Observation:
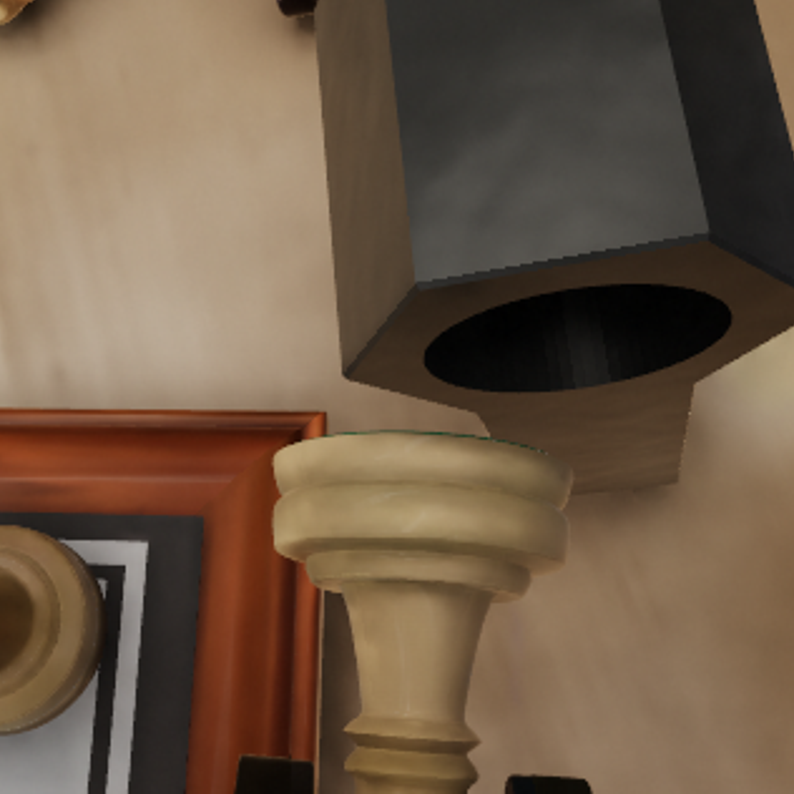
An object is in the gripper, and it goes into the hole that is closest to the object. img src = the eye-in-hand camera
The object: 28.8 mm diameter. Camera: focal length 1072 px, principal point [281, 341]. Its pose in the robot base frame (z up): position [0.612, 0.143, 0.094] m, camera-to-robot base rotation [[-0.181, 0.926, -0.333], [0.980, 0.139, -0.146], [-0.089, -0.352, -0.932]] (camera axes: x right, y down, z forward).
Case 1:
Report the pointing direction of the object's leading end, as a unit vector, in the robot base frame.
[-0.99, -0.11, 0.03]

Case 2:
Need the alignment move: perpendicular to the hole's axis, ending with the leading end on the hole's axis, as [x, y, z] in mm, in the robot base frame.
[-4.1, 17.0, -5.4]

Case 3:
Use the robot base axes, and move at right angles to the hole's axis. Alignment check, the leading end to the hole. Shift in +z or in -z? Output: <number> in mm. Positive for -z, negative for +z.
5.4

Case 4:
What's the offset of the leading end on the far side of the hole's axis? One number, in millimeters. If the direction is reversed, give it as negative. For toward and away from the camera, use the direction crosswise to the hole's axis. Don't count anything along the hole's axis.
-7.7

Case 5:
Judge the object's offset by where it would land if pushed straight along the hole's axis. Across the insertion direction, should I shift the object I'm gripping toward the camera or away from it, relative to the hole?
I should shift it away from the camera.

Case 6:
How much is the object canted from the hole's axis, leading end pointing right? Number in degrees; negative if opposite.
7.6

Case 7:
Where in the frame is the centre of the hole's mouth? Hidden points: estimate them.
[573, 345]

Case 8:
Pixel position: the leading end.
[420, 465]

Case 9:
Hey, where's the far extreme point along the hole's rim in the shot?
[570, 389]

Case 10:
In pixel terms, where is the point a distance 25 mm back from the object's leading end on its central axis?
[412, 738]

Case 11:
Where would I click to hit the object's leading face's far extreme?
[434, 494]

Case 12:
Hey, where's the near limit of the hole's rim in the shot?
[577, 288]

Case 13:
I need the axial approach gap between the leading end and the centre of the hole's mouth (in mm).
13.0 mm

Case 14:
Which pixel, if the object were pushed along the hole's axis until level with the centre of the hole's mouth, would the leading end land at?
[408, 341]

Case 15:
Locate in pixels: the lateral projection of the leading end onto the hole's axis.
[592, 465]

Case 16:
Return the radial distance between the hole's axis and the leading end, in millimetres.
18.3 mm
